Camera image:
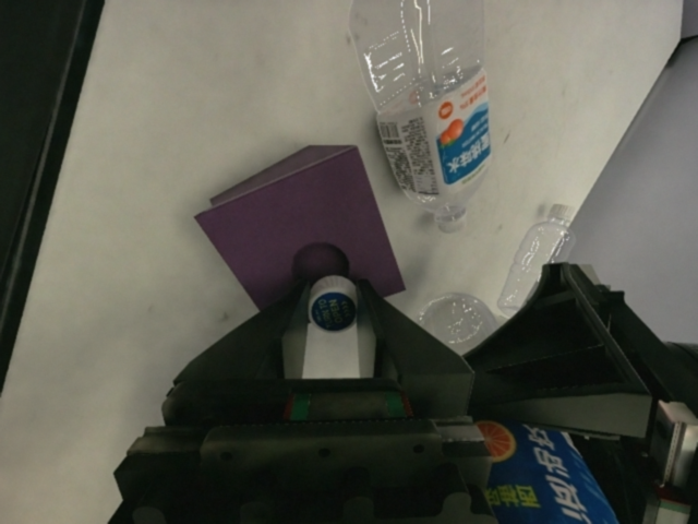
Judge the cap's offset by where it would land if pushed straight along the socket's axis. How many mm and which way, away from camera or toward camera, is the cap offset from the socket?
17.3 mm away from the camera.
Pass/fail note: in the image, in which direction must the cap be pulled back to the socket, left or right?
Left
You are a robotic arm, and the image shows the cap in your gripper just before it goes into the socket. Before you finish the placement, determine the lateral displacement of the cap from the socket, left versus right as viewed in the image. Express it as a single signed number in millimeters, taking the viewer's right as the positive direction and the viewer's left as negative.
+9.2 mm
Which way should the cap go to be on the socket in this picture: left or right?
left
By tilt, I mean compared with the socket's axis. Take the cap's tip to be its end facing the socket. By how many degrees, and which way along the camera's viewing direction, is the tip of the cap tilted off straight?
6° away from the camera
